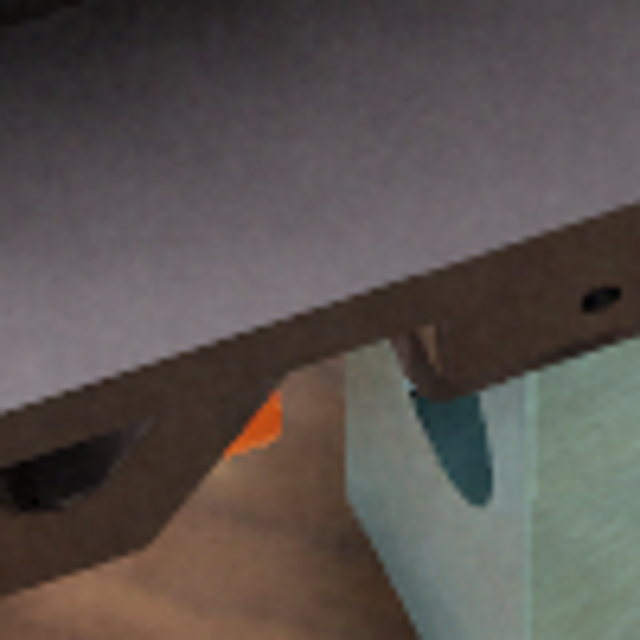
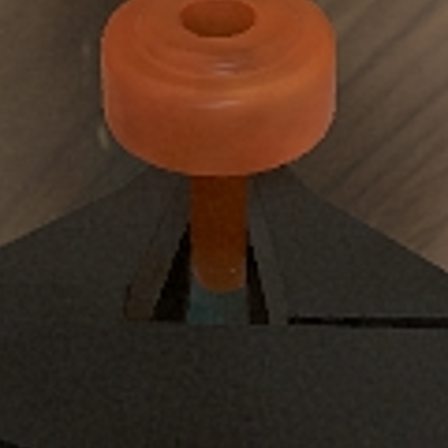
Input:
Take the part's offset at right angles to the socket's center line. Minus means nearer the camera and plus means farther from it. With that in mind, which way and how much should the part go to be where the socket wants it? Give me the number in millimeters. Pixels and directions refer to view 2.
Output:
-5.6 mm
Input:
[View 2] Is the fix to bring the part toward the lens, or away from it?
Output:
Toward the lens, 5.6 mm.
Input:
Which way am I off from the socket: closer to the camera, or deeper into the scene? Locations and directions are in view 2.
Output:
Deeper into the scene.
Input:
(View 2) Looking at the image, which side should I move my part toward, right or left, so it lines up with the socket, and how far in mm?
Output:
Left, 8.7 mm
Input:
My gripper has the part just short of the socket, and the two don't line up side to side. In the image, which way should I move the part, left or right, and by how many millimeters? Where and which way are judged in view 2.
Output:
Left, 8.7 mm
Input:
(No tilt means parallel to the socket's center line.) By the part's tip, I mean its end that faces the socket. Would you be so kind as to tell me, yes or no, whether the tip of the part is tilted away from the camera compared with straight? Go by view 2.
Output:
Yes
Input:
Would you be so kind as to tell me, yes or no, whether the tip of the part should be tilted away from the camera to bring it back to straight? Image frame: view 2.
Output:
No
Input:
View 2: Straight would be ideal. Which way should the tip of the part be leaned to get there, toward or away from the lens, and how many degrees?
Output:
Toward the lens, 1.6°
